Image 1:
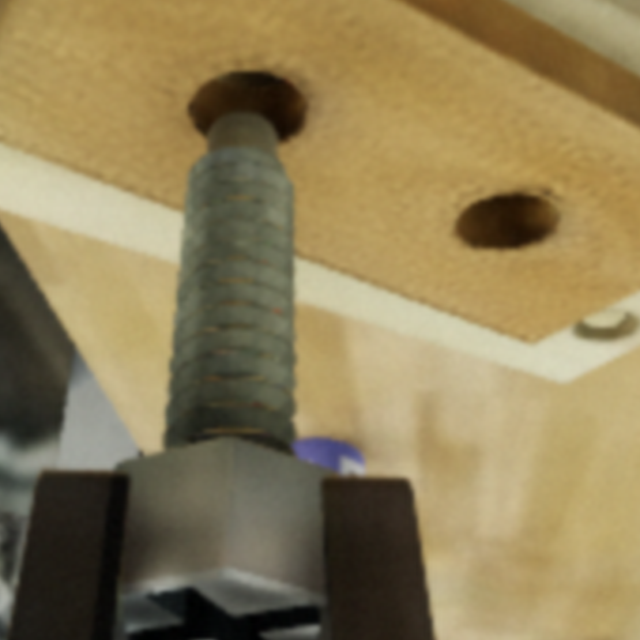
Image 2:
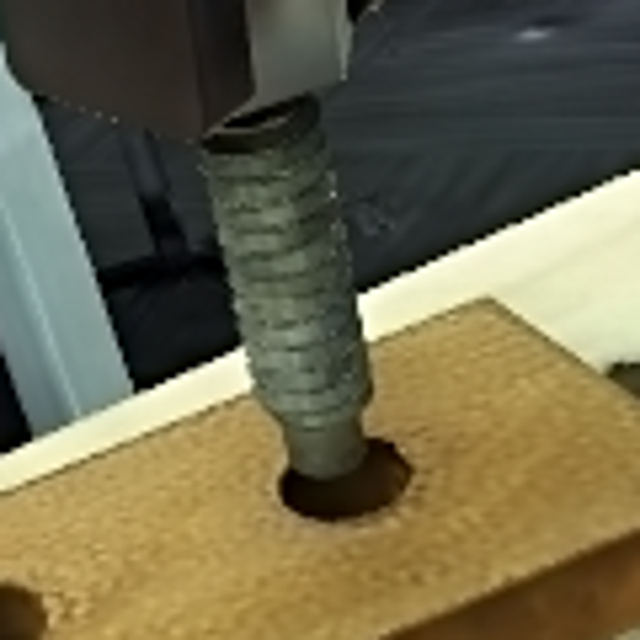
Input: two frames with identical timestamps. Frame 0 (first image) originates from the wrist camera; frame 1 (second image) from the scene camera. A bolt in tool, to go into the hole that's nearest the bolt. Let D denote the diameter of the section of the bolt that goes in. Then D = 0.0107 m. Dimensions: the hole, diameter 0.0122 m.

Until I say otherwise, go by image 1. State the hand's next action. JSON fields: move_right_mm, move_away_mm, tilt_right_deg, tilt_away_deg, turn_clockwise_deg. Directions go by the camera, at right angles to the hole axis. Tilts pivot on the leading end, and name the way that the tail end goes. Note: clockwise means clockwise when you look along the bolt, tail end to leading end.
{"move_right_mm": 0.6, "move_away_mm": -1.8, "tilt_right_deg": 0, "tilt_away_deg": 7, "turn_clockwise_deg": 0}
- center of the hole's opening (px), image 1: [249, 112]
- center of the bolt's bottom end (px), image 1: [242, 134]
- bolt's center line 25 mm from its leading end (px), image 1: [234, 328]
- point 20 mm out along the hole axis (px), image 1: [241, 274]
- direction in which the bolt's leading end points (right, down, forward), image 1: [0.04, -0.75, 0.66]
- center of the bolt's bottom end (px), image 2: [327, 455]
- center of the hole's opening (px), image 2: [343, 477]
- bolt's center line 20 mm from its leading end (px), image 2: [289, 277]
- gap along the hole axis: 2 mm
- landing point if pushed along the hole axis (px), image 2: [331, 469]
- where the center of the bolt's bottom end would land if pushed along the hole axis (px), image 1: [243, 123]
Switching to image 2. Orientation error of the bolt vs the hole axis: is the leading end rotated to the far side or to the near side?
far side
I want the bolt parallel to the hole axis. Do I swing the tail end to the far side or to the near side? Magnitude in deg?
5° to the far side
